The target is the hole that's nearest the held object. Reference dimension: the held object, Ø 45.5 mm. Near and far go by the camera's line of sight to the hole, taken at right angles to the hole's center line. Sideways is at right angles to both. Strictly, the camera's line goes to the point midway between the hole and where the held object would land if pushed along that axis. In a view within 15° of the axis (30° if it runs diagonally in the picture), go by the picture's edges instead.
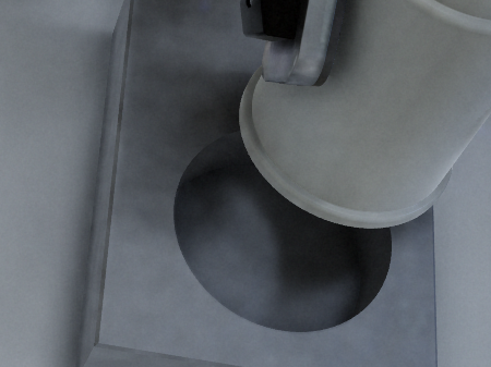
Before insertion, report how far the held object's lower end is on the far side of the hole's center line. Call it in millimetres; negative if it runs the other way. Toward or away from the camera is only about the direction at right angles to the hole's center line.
+17.2
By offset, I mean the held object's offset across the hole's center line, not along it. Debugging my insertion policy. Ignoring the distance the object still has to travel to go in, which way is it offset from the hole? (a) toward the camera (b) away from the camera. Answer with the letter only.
b
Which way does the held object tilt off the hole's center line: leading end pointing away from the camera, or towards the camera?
Towards
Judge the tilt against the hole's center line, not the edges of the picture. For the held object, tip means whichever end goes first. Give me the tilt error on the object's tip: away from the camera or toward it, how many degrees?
Toward the camera, 6°
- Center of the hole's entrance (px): (284, 226)
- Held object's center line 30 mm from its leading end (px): (407, 36)
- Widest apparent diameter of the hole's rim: 229 px
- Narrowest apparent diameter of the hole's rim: 191 px
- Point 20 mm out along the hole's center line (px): (318, 180)
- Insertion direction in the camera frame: [-0.17, 0.38, 0.91]
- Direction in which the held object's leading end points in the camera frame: [-0.19, 0.49, 0.85]
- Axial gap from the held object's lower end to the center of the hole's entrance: 13.6 mm
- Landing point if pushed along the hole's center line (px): (319, 169)
